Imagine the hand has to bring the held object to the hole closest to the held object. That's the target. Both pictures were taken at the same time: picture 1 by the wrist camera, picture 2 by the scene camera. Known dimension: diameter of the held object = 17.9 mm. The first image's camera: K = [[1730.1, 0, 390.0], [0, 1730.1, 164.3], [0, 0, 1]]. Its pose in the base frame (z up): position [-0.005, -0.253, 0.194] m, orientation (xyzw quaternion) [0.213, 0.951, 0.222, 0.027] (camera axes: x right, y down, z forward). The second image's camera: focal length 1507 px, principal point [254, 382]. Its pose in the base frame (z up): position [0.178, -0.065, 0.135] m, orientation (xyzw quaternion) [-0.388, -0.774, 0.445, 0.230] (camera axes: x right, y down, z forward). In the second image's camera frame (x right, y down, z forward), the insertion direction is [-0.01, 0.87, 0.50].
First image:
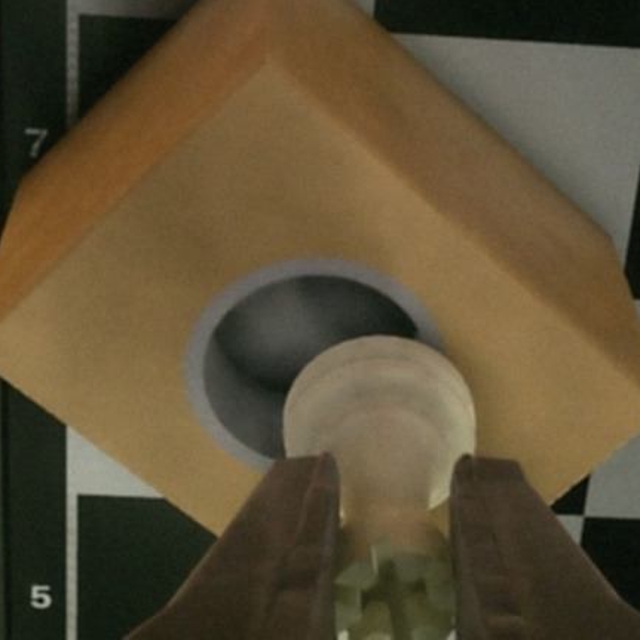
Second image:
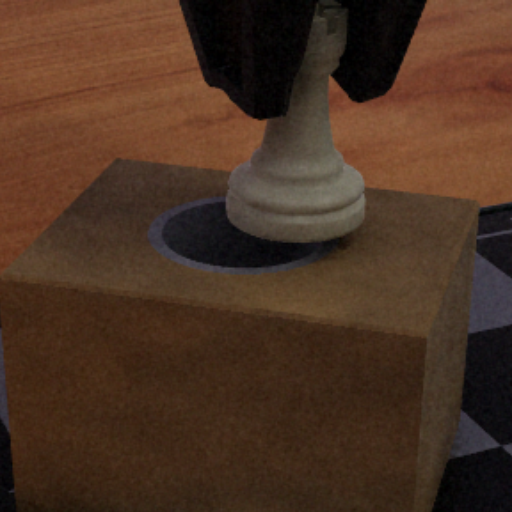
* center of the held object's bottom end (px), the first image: [378, 415]
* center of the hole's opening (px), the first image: [315, 373]
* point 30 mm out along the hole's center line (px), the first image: [317, 578]
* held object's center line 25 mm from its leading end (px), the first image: [392, 588]
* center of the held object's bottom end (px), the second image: [295, 215]
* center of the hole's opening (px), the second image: [243, 232]
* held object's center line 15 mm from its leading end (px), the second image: [298, 105]
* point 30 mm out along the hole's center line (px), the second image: [245, 5]
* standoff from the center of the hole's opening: 2 mm
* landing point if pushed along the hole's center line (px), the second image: [294, 233]
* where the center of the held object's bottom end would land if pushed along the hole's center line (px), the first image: [377, 400]
